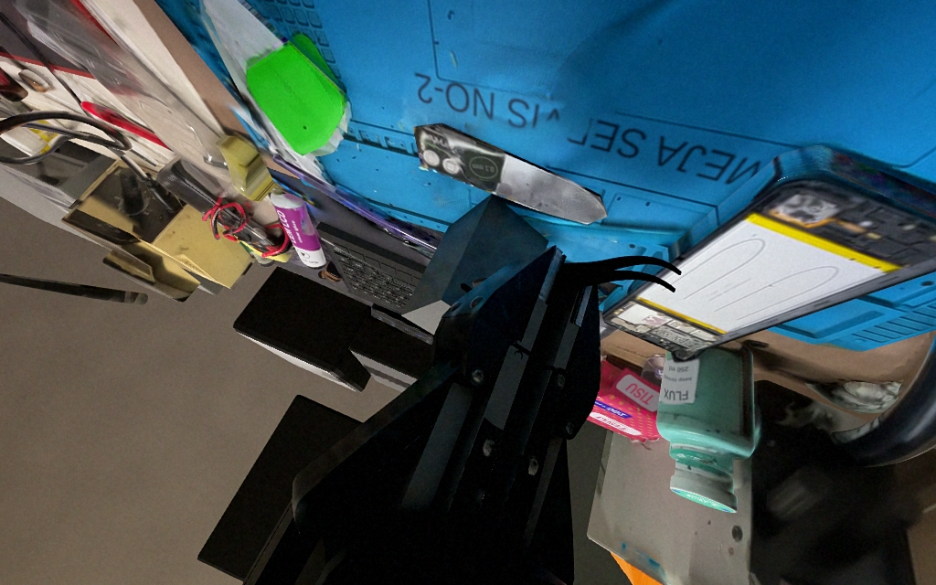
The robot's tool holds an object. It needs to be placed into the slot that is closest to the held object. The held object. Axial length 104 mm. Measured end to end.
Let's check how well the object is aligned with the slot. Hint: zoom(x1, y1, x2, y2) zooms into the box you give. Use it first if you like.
zoom(420, 250, 520, 350)
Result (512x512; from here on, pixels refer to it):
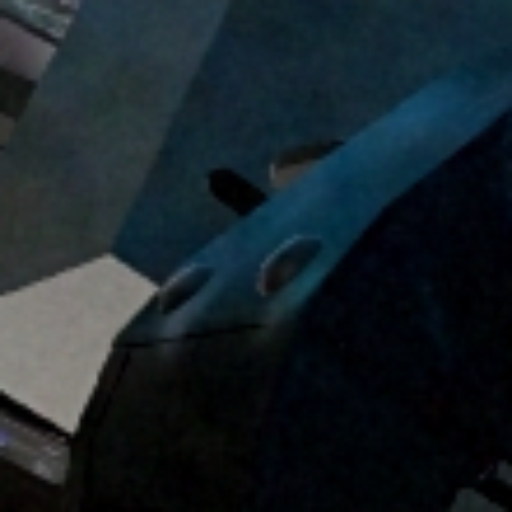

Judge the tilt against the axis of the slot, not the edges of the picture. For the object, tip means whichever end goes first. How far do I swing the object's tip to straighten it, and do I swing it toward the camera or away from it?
8°, toward the camera

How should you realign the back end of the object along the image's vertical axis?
Tilt it up

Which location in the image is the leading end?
(289, 185)

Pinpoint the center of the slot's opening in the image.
(250, 202)

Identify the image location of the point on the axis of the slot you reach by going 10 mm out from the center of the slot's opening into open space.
(298, 184)

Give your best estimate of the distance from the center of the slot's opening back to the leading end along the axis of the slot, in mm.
10.7

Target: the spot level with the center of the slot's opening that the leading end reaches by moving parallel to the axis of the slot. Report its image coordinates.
(238, 205)

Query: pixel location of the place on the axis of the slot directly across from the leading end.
(302, 183)
